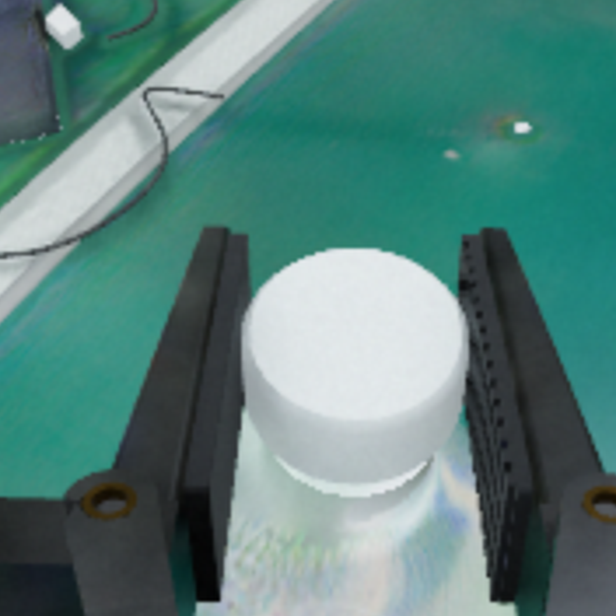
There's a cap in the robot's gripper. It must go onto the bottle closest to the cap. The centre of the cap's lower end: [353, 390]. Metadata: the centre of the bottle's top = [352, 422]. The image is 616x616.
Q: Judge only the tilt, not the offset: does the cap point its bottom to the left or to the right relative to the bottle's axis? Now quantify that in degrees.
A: 0°
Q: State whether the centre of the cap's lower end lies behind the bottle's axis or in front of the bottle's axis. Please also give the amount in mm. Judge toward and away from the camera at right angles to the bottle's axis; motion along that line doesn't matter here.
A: in front, 2.1 mm
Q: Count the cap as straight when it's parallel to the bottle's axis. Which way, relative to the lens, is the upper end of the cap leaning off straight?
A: Toward the lens
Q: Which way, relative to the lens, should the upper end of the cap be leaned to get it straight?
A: Away from the lens
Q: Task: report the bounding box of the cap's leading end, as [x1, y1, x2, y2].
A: [245, 304, 462, 486]
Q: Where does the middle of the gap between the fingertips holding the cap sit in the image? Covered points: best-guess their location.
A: [354, 285]
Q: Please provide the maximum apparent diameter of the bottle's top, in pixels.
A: 172 px
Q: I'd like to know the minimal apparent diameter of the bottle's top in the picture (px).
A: 140 px
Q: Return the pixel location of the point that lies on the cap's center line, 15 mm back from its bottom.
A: [355, 336]
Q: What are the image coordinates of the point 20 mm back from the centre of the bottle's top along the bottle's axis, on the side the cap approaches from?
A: [355, 350]
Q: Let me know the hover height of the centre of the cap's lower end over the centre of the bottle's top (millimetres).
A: 12.2 mm
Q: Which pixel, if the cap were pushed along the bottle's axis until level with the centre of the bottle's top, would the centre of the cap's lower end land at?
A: [352, 432]
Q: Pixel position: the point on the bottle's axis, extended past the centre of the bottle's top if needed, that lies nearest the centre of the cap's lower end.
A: [354, 380]
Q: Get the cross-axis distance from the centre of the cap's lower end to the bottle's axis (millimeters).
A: 2.1 mm
